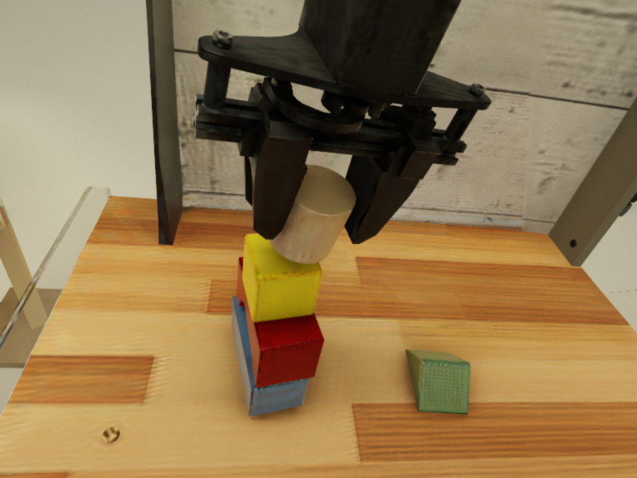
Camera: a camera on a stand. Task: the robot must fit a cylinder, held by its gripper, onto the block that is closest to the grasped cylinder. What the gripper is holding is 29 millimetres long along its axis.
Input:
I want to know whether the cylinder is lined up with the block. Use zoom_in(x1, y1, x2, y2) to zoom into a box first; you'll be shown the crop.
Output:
zoom_in(210, 140, 390, 320)
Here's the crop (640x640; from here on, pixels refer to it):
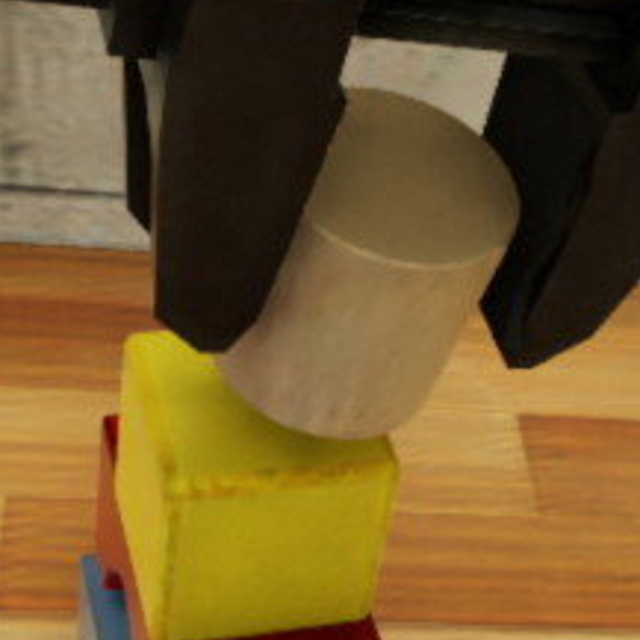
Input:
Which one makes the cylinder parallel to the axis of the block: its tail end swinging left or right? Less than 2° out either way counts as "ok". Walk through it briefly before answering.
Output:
Lower end at [320, 348]
20 mm back along its center line: [370, 229]
If it were straight, that would be at [342, 214]
The difference has a component of 29.9 px right
At about 8.87 px/mm, that's 29.9 / 8.87 = 3.4 mm
Its tail end leans asin(3.4 / 20) = 10° that way, so its lower end points left
Answer: left
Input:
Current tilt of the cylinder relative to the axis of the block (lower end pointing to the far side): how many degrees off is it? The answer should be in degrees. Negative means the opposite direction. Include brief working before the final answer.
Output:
If it were straight, the cylinder would be seen about 50° from end-on
It's seen about 46° from end-on
Its tail end leans 50 - 46 = 4° to the near side, so its lower end points to the far side
Answer: 4
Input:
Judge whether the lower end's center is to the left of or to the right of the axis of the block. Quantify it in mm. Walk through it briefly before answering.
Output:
Lower end at [320, 348], block at [259, 394]
Gap along the axis ≈ 7.3 mm
Pushed straight on, it lands at [313, 392]
Its miss has a component of 53.7 px right
Scale that way ≈ 8.09 px/mm
Offset = 53.7 / 8.09 = 6.6 mm
Answer: 6.6 mm right
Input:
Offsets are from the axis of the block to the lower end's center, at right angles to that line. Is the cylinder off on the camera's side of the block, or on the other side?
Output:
the other side
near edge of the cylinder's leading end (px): [307, 436]
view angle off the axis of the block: 48°
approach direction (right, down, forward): [-0.15, 0.76, 0.64]
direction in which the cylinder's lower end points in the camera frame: [-0.31, 0.66, 0.68]
